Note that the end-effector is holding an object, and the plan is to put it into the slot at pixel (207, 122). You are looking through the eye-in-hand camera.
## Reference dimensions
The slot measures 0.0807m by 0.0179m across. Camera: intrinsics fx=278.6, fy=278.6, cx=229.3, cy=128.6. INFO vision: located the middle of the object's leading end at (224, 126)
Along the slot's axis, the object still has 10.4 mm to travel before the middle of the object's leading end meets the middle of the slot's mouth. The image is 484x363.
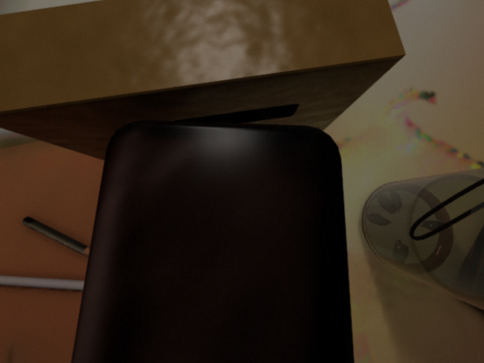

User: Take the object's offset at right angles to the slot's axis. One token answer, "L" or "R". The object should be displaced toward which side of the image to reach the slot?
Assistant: L

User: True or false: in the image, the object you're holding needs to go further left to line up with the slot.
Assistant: True

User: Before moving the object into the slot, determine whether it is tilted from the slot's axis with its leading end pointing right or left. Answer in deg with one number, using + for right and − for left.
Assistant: +10

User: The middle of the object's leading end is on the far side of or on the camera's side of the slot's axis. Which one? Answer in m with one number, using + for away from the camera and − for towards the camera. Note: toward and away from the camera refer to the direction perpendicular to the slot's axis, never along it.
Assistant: -0.026

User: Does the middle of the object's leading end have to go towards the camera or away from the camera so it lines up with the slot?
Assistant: away

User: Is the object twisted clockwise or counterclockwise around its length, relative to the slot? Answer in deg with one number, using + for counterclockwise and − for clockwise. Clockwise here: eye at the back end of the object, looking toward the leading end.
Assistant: -1

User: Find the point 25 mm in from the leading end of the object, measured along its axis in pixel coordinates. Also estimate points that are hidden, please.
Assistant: (220, 199)

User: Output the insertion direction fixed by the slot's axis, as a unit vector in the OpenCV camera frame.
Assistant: [-0.13, -0.96, 0.26]

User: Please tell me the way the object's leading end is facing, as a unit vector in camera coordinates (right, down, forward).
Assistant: [0.04, -0.96, 0.27]

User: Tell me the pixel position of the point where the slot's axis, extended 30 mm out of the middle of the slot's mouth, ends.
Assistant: (215, 189)

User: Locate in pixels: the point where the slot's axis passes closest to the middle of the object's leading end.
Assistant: (210, 144)

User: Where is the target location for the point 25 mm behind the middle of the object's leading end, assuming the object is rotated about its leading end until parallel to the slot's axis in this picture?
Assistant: (233, 198)

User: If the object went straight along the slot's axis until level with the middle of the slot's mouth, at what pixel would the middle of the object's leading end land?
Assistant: (220, 99)

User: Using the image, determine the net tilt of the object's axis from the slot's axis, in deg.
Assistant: 10
